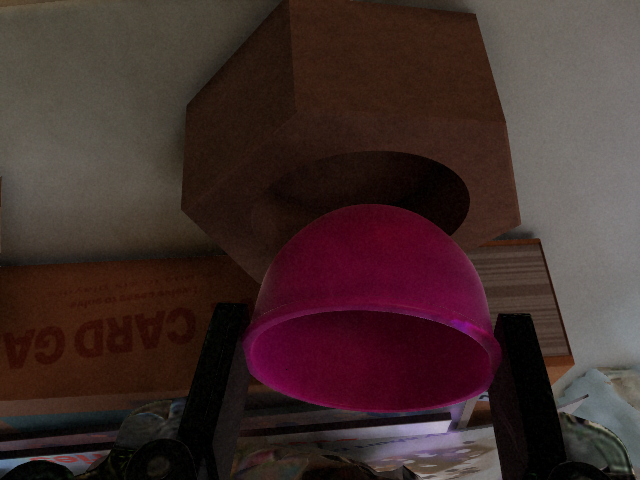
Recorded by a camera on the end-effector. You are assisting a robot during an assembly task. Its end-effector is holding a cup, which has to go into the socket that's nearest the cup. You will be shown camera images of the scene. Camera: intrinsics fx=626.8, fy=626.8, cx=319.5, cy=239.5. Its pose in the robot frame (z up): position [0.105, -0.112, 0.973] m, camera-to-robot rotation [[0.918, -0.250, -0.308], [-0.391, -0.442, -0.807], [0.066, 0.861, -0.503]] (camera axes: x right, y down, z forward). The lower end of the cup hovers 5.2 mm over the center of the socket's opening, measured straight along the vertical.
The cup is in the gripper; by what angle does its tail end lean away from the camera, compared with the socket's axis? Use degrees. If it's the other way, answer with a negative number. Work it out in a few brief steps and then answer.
Leading end at [373, 242]
30 mm back along its center line: [369, 349]
If it were straight, that would be at [387, 353]
The difference has a component of 4.0 px nearer to the camera
At about 1.48 px/mm, that's 4.0 / 1.48 = 2.7 mm
Its tail end leans asin(2.7 / 30) = 5° that way, so its leading end points further from the camera
Answer: -5
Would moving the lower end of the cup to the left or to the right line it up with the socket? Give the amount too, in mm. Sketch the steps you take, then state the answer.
Leading end at [373, 242], socket at [360, 219]
Gap along the axis ≈ 5.2 mm
Pushed straight in, it lands at [371, 225]
Its miss has a component of 10.6 px to the right
Scale that way ≈ 3.86 px/mm
Offset = 10.6 / 3.86 = 2.7 mm
Answer: 2.7 mm left
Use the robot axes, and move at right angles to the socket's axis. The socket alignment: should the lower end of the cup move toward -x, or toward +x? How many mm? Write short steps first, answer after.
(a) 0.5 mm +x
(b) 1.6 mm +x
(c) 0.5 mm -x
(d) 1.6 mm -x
Move to the right ≈ -2.7 mm, along [0.96, -0.27, 0.00]
Move further from the camera ≈ -3.7 mm, along [-0.27, -0.96, 0.00]
x: -2.7 × 0.96 + -3.7 × -0.27 = -1.6 mm
Answer: d
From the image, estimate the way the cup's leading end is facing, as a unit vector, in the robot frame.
[0.11, -0.12, -0.99]
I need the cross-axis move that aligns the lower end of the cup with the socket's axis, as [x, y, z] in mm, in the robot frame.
[-1.6, 4.3, 0.0]
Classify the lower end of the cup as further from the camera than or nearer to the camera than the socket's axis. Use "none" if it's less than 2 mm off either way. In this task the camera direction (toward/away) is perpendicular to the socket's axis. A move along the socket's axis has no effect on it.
Further
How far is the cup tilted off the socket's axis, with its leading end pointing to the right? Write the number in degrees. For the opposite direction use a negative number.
8
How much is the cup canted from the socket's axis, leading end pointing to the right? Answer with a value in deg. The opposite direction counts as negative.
8
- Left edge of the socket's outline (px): [253, 232]
